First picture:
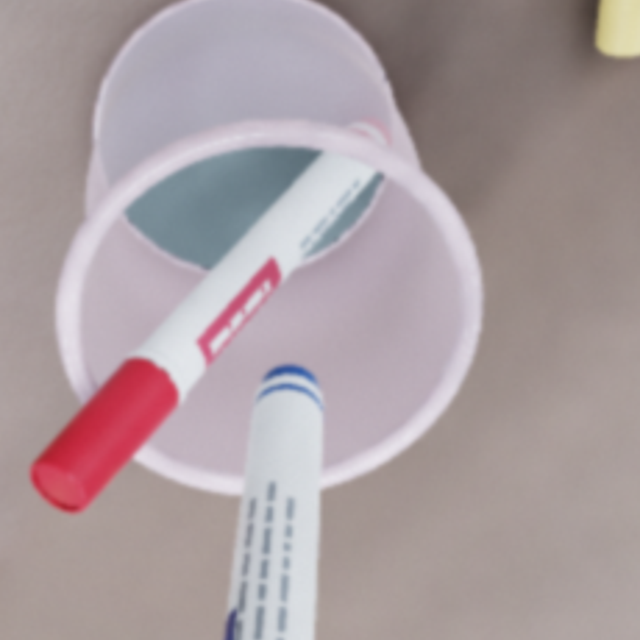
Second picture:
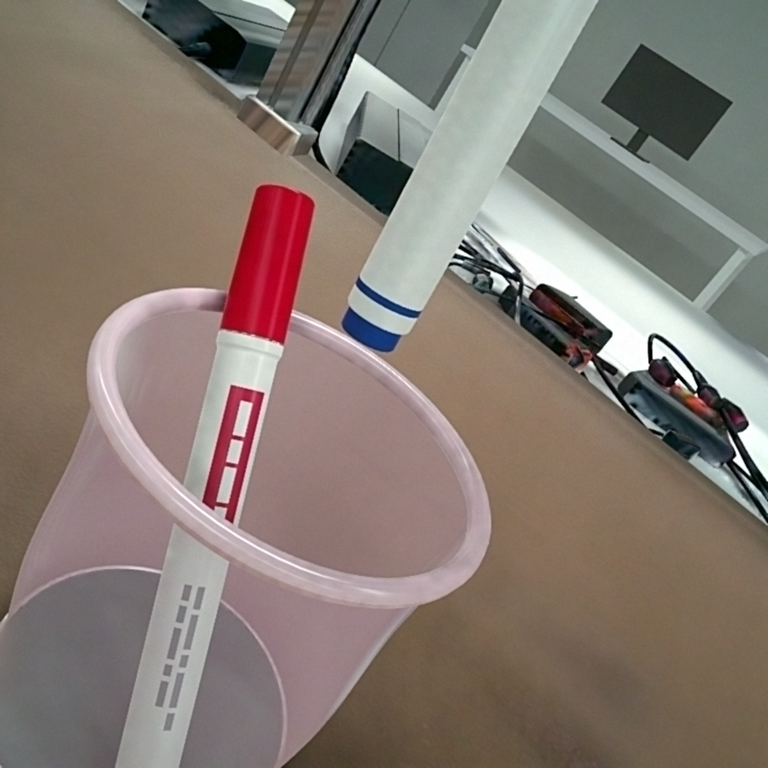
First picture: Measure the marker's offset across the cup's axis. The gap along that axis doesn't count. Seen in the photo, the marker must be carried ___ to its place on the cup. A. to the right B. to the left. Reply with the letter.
B
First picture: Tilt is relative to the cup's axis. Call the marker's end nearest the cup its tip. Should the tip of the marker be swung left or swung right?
It should be swung left.
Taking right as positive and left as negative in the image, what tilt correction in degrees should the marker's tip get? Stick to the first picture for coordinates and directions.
-8.4°
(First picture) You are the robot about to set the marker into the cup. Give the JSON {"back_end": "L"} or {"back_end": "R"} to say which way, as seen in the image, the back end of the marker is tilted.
{"back_end": "L"}
